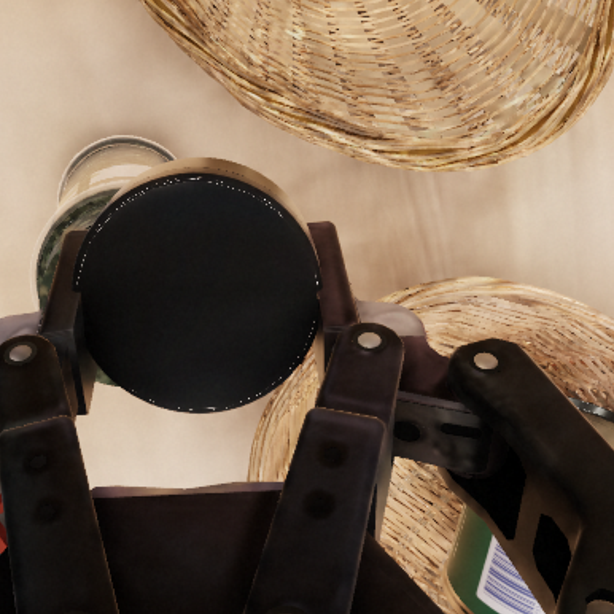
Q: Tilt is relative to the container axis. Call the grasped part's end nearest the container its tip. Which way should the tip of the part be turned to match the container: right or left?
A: Left
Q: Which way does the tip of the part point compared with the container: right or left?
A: Right
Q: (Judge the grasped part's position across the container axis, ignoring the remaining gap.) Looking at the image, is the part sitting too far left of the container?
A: No
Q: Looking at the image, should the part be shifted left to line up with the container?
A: Yes
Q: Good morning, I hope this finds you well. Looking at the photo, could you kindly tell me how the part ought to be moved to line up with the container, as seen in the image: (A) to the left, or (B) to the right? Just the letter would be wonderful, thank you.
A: A
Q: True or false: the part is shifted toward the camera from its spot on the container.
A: True
